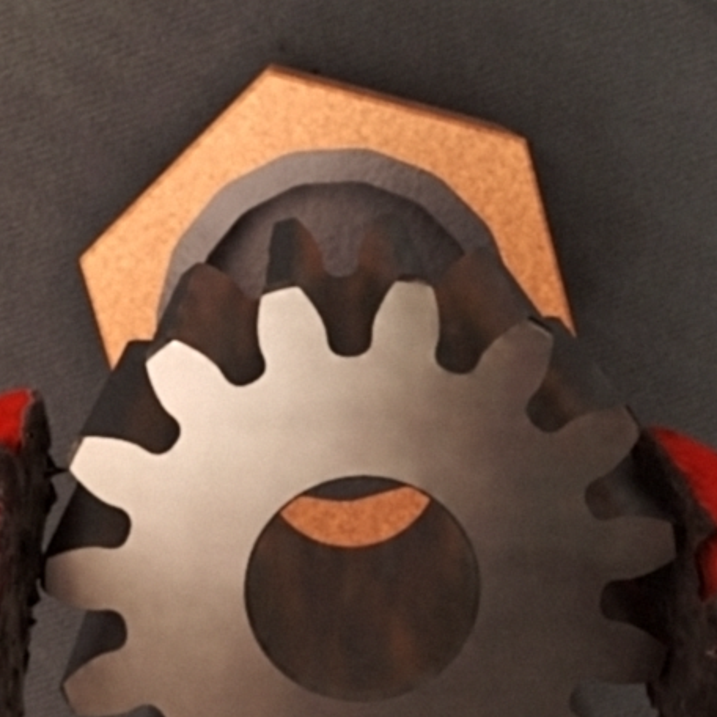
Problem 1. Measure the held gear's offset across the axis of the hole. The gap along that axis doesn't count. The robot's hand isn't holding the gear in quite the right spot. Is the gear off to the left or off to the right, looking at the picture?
It's off to the left.
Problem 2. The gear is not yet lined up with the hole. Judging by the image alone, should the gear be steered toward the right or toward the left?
Toward the right
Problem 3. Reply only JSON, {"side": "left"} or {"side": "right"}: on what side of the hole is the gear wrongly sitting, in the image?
{"side": "left"}
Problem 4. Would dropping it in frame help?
Yes
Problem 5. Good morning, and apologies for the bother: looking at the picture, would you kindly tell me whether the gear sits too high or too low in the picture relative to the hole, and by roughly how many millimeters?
Too high, by 9.6 mm
